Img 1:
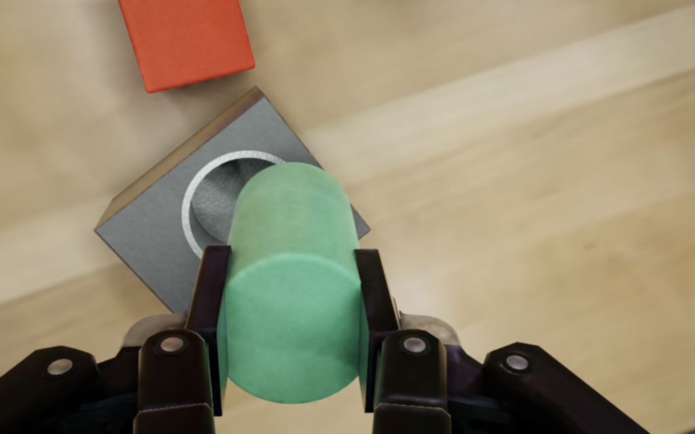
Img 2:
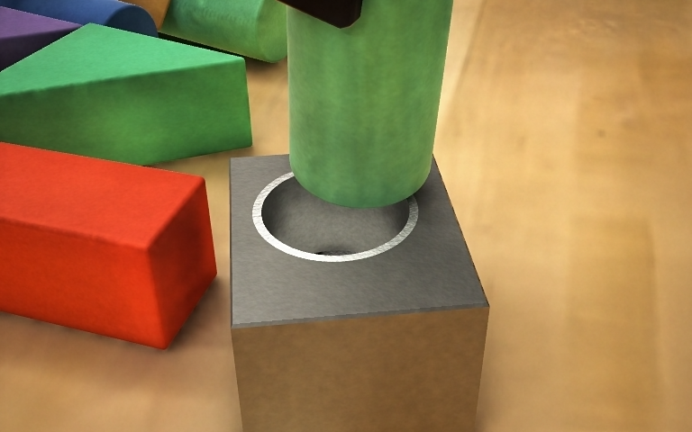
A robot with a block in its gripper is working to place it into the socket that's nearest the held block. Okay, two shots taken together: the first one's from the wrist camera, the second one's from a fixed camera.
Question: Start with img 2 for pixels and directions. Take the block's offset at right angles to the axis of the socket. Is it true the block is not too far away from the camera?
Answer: No

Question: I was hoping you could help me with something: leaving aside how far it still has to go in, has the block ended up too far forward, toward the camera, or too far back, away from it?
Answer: back

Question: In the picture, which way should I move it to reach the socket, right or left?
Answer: left

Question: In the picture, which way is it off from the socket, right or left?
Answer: right

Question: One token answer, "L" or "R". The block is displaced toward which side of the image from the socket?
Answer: R

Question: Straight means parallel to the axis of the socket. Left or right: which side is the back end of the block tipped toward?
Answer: Right

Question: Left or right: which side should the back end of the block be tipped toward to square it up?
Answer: Left

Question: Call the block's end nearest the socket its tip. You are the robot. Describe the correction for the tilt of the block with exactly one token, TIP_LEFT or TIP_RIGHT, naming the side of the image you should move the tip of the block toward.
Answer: TIP_RIGHT

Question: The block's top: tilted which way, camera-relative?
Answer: Toward the camera.
